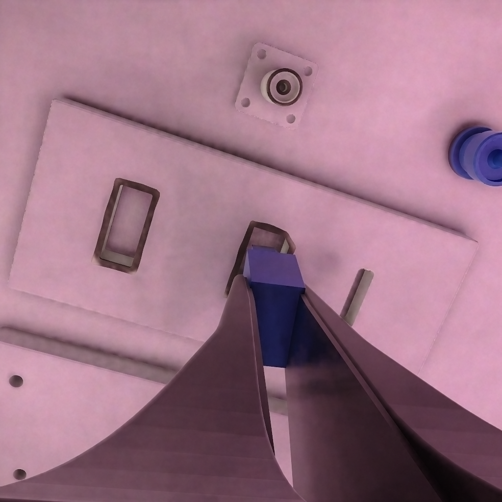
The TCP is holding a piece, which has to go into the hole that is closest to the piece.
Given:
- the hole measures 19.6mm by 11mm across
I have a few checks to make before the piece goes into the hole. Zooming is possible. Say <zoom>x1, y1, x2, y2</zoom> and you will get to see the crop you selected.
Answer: <zoom>200, 200, 370, 370</zoom>
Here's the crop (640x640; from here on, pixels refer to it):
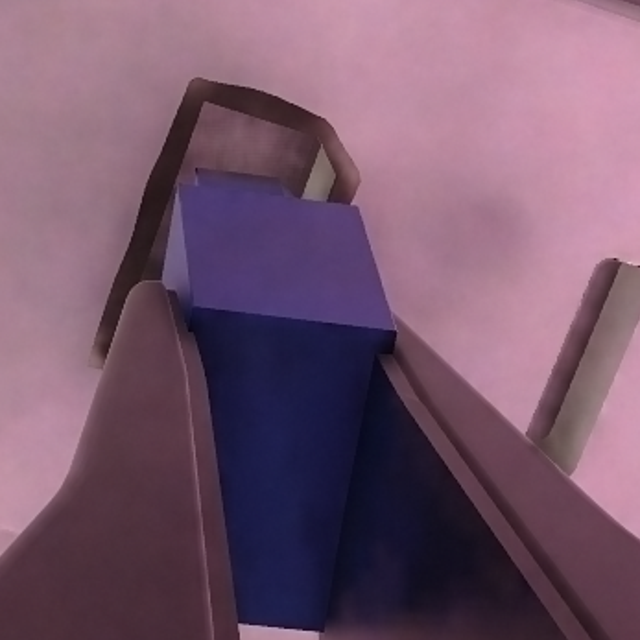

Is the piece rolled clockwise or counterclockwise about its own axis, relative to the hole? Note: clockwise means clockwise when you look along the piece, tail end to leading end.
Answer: Counterclockwise

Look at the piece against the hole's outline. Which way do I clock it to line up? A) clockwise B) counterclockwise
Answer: A

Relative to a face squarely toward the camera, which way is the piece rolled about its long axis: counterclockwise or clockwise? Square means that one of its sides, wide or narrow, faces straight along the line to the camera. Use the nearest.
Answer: Clockwise

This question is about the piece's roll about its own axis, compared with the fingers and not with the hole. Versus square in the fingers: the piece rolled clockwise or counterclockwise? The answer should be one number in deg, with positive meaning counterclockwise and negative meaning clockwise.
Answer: -1

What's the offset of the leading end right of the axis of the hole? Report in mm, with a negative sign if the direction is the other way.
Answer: -1

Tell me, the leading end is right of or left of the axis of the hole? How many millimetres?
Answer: Left, 1 mm

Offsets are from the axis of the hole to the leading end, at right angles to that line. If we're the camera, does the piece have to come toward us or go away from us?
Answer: toward us

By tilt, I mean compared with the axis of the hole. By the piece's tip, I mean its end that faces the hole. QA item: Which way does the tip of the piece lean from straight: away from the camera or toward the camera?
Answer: The tip leans 6° toward the camera.

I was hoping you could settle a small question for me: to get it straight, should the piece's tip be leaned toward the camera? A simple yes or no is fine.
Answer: No

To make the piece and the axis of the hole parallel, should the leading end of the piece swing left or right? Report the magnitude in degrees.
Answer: Left, 3°

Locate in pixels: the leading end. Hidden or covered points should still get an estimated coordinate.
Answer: (232, 282)

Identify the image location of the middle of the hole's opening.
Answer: (230, 250)

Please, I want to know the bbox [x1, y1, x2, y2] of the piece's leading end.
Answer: [161, 168, 301, 387]

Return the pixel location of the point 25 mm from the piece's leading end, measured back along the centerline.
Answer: (263, 466)

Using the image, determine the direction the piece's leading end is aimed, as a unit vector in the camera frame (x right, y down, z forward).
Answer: [-0.05, -0.40, 0.92]

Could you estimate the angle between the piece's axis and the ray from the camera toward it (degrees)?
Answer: 26°

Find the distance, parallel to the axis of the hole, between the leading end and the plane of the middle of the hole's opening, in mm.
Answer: 2 mm

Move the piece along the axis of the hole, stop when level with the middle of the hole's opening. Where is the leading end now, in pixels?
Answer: (230, 275)
